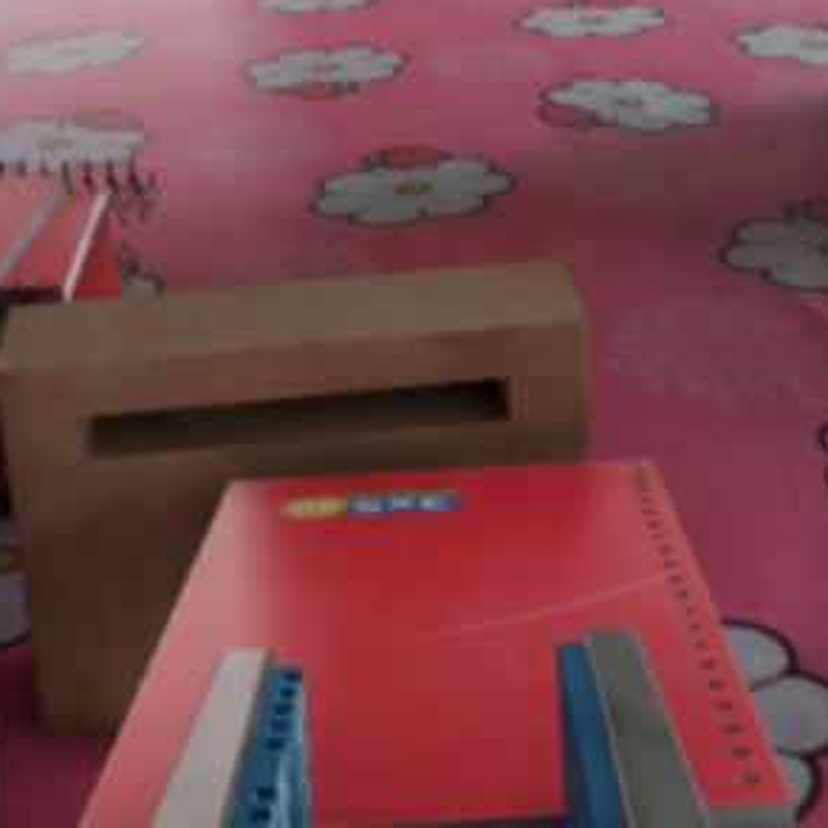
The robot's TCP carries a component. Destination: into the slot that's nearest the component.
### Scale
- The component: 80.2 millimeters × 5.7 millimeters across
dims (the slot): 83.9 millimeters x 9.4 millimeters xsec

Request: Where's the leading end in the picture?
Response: (442,484)
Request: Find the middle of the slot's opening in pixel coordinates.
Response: (300,418)
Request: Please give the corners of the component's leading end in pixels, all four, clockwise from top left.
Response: (230,481), (651,458), (652,487), (232,510)
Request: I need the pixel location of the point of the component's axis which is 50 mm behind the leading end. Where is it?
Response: (440,582)
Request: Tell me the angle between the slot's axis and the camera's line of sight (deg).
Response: 28.7°
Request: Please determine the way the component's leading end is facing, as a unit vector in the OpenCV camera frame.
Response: [-0.02, -0.10, 0.99]
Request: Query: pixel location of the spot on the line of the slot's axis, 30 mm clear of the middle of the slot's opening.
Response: (308,498)
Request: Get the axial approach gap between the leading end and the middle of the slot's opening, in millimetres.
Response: 18.6 mm
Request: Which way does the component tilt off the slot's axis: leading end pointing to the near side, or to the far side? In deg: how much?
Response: far side, 14.2°
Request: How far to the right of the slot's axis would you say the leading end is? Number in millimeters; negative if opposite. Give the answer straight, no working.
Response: 24.8
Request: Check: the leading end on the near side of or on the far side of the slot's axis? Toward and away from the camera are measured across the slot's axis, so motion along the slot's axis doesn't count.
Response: far side
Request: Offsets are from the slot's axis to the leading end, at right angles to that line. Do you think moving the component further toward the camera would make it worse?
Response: No
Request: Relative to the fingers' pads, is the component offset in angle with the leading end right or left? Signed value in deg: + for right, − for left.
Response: 0.5
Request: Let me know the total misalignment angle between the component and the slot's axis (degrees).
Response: 15.3°
